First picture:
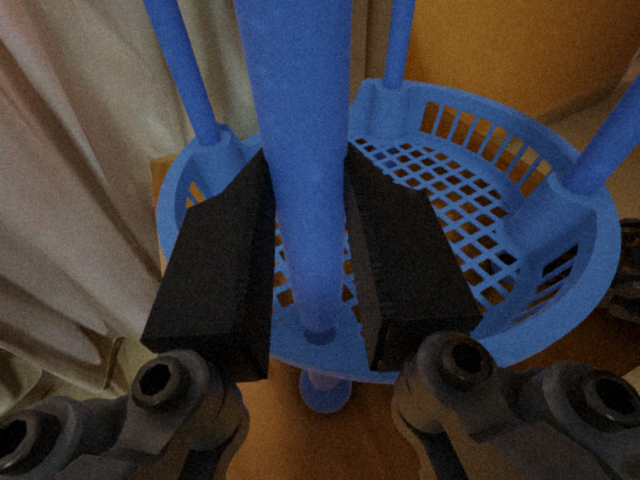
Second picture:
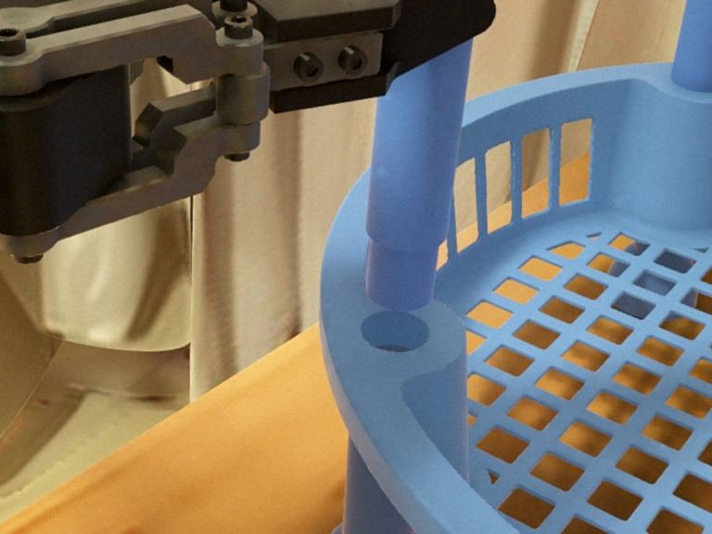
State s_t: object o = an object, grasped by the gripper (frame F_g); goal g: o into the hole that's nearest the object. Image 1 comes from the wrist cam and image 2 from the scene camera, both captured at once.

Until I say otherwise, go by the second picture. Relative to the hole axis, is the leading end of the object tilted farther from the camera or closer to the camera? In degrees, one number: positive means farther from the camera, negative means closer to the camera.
0
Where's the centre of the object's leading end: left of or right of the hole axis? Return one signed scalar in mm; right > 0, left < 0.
0.3
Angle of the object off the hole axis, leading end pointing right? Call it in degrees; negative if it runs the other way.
-1
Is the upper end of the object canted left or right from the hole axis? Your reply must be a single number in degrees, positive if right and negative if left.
1
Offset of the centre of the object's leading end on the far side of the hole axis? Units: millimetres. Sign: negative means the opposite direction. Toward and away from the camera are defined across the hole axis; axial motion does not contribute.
-0.2
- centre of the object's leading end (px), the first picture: [319, 315]
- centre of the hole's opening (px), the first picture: [319, 327]
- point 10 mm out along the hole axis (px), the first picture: [318, 318]
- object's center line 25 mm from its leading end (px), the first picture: [317, 287]
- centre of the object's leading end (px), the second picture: [399, 294]
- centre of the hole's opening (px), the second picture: [395, 330]
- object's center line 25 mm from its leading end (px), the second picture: [408, 213]
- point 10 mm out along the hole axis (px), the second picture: [397, 300]
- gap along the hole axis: 12.2 mm
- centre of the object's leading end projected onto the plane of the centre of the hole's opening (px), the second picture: [396, 331]
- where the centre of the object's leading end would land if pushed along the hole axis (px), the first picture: [320, 326]
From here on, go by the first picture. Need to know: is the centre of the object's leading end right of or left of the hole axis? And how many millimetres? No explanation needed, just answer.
0.3 mm right
